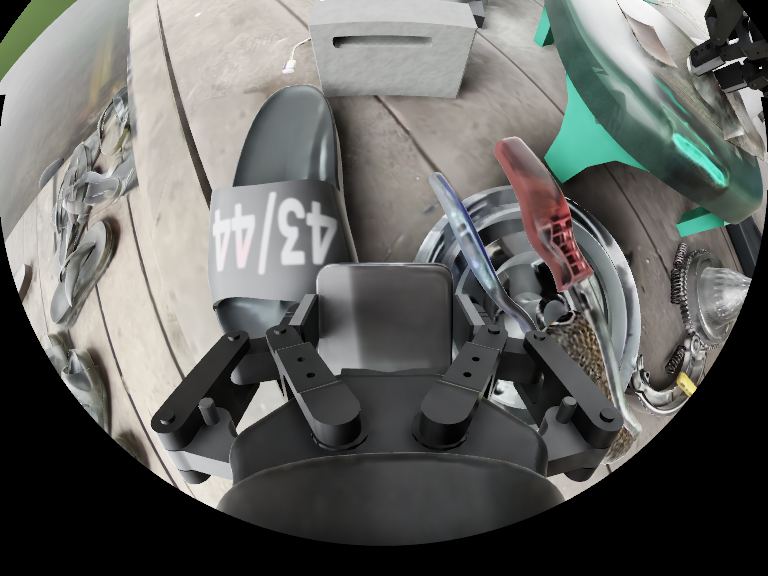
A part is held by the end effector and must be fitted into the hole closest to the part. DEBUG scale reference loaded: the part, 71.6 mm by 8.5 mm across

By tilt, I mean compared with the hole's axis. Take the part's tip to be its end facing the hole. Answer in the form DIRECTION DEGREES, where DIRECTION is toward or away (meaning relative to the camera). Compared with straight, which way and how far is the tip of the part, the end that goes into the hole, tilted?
toward 9
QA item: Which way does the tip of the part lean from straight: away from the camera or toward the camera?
The tip leans 9° toward the camera.
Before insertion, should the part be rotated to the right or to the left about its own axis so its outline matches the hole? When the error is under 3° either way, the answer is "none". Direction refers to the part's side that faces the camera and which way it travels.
none
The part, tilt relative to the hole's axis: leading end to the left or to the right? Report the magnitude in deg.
0°
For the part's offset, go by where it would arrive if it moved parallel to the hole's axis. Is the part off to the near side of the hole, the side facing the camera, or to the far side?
far
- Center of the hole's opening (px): [382, 41]
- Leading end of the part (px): [384, 262]
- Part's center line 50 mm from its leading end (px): [384, 358]
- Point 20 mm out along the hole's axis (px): [383, 56]
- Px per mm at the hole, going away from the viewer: 1.0
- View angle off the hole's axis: 36°
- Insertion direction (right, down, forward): [-0.01, -0.99, 0.16]
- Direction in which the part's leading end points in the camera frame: [0.00, -1.00, 0.00]
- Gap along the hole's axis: 171.6 mm
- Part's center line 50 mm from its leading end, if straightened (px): [385, 360]
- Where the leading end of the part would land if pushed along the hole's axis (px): [382, 47]
